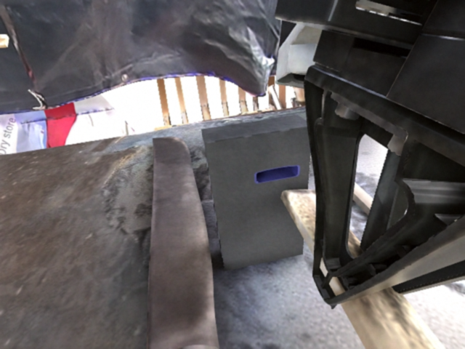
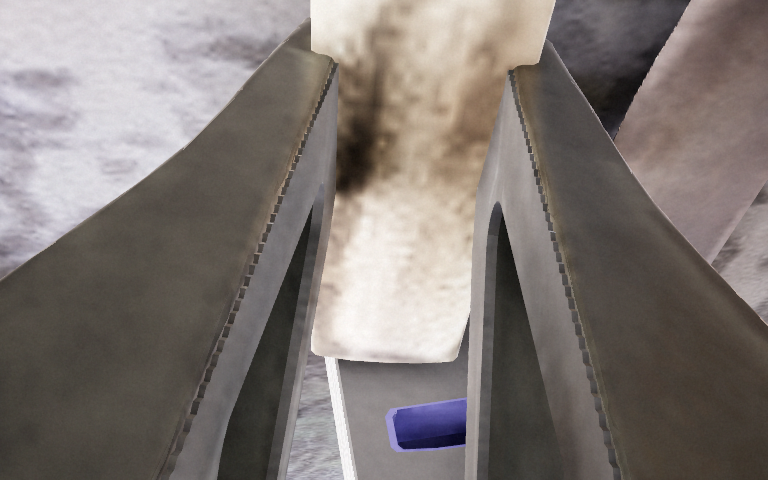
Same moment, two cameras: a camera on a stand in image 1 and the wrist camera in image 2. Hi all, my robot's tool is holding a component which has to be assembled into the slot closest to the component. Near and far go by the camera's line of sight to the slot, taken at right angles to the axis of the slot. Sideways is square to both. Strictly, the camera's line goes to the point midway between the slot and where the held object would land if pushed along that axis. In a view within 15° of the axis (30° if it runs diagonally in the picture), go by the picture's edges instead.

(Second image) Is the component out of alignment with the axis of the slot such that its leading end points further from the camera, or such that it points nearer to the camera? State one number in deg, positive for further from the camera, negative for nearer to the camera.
-3
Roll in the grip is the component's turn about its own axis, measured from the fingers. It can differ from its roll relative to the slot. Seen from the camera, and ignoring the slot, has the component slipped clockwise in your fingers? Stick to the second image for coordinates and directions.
No
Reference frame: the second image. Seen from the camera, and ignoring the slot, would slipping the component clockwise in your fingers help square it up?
Yes
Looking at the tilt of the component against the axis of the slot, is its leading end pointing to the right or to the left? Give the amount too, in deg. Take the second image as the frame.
Right, 1°
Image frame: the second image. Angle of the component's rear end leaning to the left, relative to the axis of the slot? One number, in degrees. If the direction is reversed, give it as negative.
+1
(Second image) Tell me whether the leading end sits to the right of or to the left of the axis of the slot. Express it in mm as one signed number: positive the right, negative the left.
-15.4
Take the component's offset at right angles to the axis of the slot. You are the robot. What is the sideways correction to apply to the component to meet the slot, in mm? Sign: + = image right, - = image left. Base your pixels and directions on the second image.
+15.4 mm
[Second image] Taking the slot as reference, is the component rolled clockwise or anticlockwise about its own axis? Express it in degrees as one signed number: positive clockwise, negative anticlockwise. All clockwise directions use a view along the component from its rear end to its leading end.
+12
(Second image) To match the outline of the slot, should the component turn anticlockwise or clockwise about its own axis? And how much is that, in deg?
Anticlockwise, 12°
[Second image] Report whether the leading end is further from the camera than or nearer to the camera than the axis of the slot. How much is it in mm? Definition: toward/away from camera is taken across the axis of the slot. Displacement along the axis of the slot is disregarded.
Further, 6.1 mm
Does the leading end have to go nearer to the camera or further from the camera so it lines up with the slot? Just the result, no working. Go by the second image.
Nearer
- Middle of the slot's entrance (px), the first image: x=277, y=173
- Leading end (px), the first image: x=300, y=193
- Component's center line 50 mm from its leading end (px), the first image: x=354, y=272
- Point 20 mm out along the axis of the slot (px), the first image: x=292, y=194
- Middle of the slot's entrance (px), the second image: x=469, y=421
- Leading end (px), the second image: x=384, y=344
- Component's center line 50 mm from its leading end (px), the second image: x=414, y=120
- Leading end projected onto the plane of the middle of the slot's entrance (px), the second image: x=382, y=358
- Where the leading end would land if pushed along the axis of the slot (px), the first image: x=296, y=189
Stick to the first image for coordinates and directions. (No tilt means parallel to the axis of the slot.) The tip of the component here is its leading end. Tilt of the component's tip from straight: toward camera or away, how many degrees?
Toward, 2°
